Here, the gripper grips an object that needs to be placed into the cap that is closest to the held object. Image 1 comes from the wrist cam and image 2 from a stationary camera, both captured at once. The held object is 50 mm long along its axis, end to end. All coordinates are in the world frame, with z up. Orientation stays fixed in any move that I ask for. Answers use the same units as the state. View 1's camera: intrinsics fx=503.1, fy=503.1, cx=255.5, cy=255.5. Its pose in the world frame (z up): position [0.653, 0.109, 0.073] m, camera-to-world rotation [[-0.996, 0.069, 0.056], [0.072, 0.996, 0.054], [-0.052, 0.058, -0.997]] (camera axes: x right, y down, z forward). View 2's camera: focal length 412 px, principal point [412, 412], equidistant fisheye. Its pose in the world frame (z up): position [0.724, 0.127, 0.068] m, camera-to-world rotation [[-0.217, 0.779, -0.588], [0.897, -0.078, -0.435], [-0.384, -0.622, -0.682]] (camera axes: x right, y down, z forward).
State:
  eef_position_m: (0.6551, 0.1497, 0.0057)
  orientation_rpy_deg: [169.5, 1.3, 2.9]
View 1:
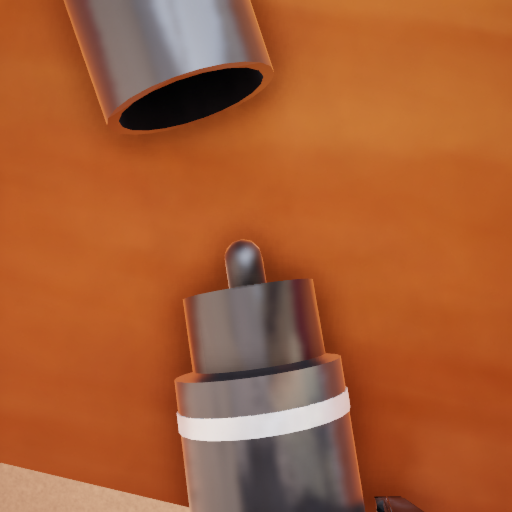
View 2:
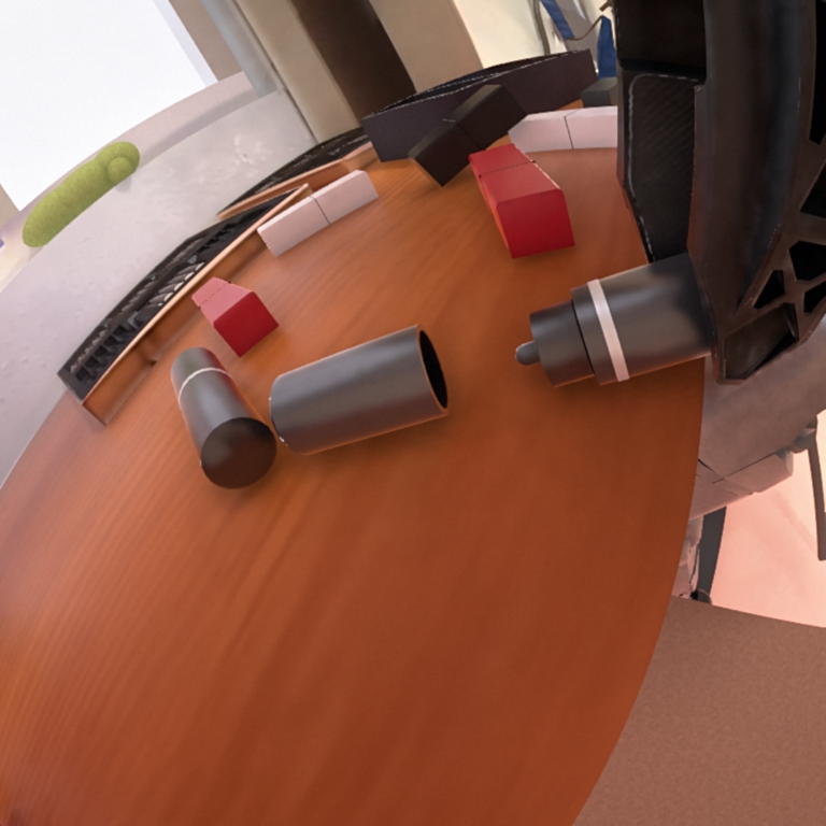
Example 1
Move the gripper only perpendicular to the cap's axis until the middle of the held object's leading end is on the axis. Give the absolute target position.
(0.6549, 0.1497, 0.0095)
